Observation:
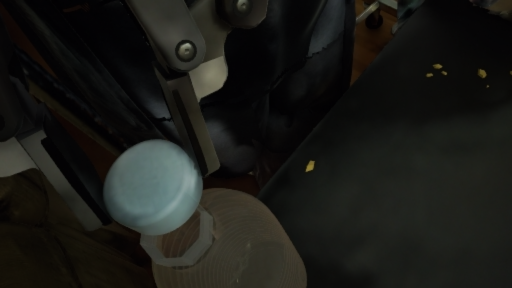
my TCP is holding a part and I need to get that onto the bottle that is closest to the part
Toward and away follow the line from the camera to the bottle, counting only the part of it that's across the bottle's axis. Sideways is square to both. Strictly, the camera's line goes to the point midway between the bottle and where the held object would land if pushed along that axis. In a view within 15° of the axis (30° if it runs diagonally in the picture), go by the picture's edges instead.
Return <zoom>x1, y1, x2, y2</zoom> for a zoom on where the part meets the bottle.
<zoom>60, 88, 260, 288</zoom>
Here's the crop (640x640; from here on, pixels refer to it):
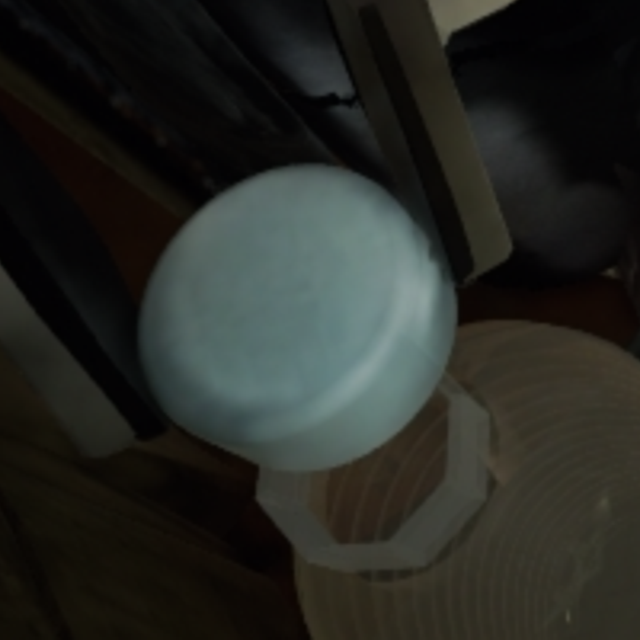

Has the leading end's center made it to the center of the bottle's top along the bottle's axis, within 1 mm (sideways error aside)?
No

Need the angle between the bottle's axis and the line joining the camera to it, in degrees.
29°

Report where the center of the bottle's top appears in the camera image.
[358, 445]

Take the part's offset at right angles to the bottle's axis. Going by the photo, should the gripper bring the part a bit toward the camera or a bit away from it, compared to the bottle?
A bit toward the camera, 8.7 mm.

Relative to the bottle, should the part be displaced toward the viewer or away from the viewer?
Toward the viewer

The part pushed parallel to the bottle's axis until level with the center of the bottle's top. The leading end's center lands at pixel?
[343, 346]

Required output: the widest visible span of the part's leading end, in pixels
287 px

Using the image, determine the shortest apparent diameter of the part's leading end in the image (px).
229 px

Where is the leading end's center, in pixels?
[327, 334]

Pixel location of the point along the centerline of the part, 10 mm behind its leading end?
[283, 300]

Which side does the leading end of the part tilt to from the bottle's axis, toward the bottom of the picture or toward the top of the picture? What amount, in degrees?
Down, 1°

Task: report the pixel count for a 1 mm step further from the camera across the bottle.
8.2

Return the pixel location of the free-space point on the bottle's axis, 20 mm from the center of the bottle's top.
[264, 392]

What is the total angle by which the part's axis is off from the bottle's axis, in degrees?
1°
